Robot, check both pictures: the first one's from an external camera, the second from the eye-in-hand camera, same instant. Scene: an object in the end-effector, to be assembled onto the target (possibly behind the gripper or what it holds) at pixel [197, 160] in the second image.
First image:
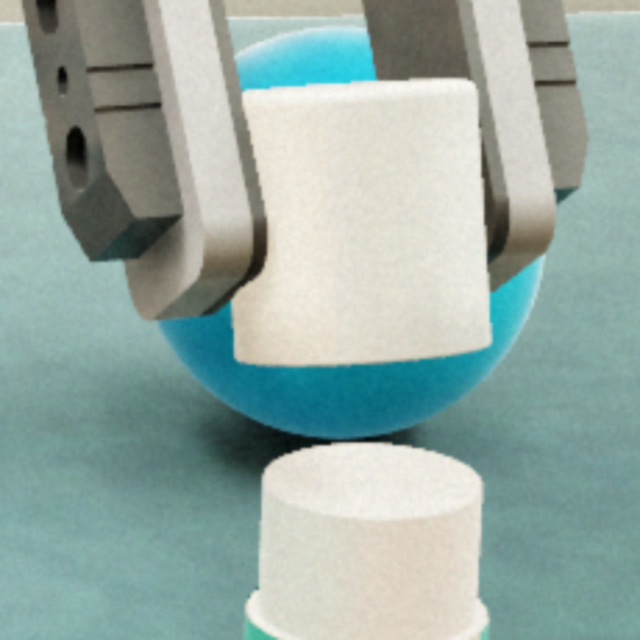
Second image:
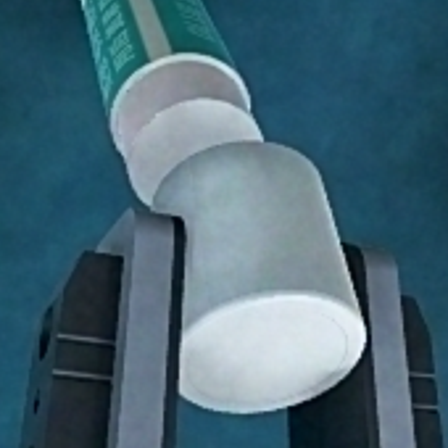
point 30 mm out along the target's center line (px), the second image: (241, 280)

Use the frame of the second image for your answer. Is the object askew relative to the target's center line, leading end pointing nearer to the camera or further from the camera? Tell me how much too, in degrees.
11.9° nearer
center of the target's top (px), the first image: (372, 478)
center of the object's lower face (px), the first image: (363, 352)
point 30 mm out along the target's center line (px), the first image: (387, 190)

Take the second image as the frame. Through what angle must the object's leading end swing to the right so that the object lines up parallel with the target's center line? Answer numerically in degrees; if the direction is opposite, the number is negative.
-8.3

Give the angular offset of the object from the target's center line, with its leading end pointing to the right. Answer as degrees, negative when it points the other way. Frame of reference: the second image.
+8.3

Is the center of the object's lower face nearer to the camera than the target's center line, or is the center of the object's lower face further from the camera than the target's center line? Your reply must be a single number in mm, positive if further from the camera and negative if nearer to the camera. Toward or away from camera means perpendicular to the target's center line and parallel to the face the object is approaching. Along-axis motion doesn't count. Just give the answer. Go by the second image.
-0.1
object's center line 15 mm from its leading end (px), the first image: (354, 199)
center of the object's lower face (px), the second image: (238, 202)
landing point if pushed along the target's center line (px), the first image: (356, 488)
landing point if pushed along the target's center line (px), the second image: (217, 152)
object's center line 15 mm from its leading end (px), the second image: (254, 287)
